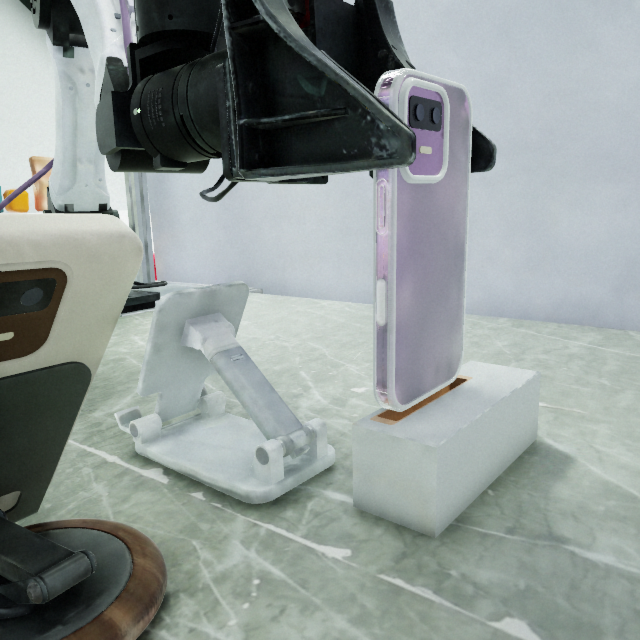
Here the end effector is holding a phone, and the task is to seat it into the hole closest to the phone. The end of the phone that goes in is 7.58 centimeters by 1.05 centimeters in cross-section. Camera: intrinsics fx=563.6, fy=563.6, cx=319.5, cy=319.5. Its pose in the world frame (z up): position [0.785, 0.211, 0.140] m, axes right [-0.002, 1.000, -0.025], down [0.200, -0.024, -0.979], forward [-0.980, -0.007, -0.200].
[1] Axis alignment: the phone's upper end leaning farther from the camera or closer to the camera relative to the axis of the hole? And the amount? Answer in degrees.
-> closer, 1.0°
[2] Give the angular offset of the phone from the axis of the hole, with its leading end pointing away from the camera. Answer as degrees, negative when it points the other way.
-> 1.0
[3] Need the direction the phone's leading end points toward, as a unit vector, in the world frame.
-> [-0.02, 0.00, -1.00]
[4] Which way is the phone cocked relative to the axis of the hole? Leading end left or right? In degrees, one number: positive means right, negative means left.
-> -0.5
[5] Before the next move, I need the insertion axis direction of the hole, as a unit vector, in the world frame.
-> [0.00, 0.00, -1.00]
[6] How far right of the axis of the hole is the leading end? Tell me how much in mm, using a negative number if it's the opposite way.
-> -2
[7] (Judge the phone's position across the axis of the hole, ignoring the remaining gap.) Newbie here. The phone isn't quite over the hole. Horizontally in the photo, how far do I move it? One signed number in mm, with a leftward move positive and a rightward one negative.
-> -2 mm
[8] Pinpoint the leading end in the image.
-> (421, 394)
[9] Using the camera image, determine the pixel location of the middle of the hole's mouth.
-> (426, 396)
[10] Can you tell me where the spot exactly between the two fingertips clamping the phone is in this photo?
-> (456, 134)
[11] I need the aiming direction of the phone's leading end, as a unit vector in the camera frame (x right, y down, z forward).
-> [0.02, 0.98, 0.22]
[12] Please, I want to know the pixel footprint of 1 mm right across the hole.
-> 2.0
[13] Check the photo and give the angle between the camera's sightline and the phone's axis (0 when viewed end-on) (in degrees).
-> 69.9°
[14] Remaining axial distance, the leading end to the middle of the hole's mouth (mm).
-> 2 mm
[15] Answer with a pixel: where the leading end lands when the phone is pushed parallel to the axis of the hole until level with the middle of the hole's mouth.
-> (421, 398)
